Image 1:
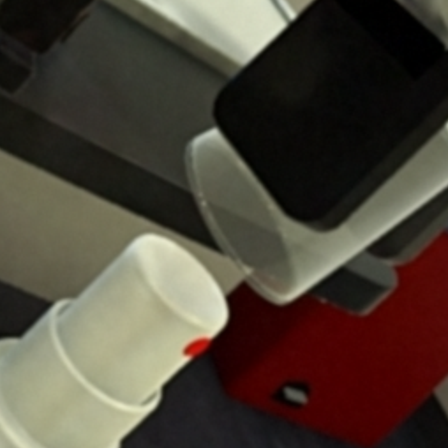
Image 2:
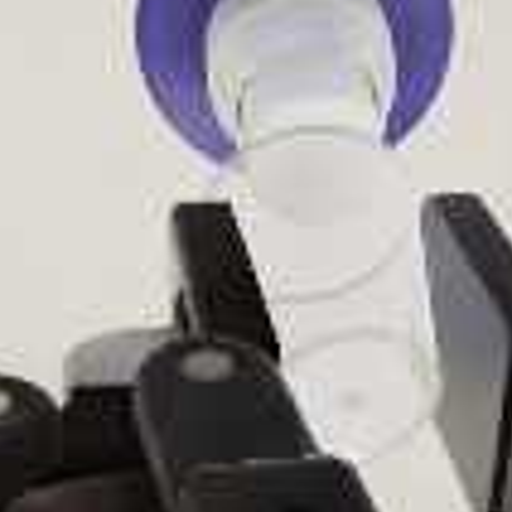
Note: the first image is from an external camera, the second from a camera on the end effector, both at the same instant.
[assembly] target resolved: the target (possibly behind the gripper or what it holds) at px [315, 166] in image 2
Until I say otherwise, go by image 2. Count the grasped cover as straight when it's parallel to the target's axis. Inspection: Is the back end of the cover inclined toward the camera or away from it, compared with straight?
The back end is inclined 13° away from the camera.
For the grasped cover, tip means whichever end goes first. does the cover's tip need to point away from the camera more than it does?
yes
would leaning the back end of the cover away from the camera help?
no
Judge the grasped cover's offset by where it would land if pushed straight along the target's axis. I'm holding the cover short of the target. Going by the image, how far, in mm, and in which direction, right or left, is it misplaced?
1.8 mm, left
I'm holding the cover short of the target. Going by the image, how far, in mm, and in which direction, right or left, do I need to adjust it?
1.8 mm, right
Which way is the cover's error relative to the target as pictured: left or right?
Left
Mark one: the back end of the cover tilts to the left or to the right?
right
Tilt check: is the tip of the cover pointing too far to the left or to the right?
left
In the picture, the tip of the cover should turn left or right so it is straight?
right
